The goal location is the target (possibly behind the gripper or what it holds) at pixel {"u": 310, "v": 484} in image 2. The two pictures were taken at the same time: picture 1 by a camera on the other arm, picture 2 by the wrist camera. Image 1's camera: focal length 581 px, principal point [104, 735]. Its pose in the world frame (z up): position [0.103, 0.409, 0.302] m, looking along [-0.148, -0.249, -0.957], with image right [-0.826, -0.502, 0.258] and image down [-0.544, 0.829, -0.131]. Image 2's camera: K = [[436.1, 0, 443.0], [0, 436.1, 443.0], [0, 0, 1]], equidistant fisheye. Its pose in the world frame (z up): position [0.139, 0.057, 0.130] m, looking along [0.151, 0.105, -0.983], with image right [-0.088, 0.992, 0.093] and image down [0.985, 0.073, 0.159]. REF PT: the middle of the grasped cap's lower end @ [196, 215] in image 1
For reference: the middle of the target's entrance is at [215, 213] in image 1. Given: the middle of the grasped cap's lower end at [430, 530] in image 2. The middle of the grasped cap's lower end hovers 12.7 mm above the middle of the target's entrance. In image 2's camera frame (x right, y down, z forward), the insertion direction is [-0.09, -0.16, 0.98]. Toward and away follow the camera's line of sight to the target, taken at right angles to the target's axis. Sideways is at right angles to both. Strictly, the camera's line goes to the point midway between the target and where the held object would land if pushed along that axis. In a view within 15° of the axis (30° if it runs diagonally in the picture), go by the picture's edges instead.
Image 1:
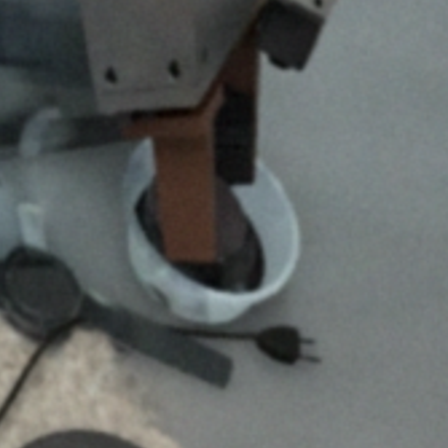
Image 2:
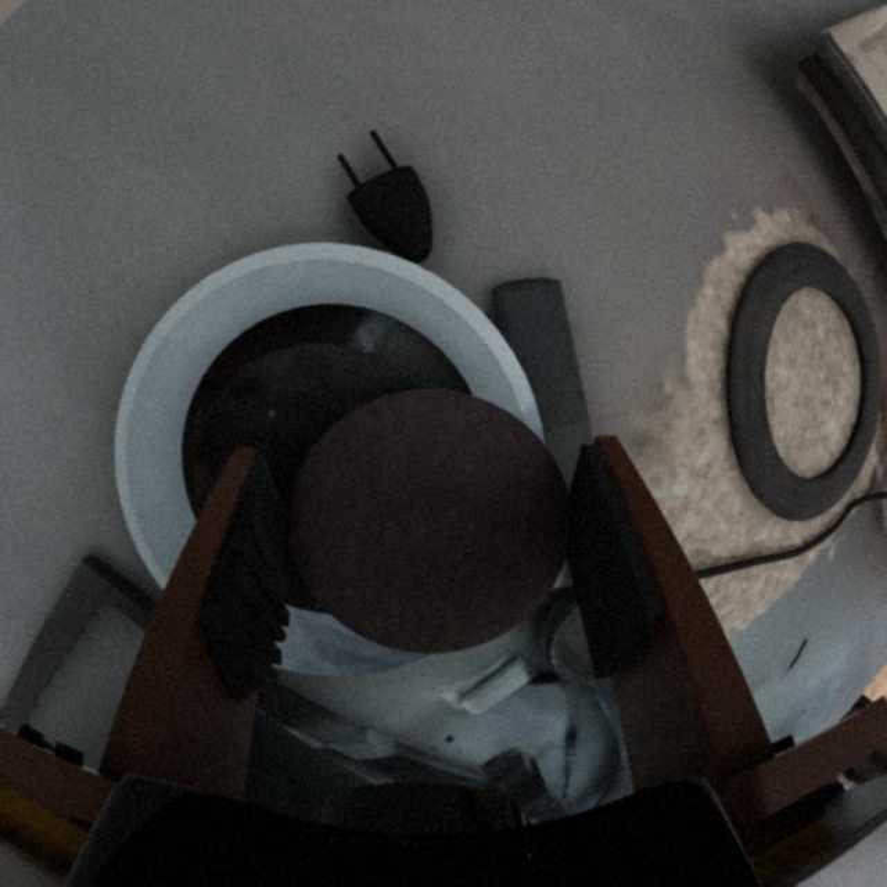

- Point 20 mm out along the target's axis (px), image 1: [231, 177]
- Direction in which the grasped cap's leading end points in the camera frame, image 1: [-0.28, 0.19, 0.94]
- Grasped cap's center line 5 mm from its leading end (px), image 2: [430, 539]
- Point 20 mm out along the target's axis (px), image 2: [289, 510]
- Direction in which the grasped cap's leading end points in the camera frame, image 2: [-0.03, -0.17, 0.99]
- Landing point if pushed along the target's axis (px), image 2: [426, 511]
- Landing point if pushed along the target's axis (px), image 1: [187, 237]
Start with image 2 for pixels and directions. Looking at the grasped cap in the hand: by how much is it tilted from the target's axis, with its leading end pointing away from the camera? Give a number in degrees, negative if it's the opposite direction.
-1
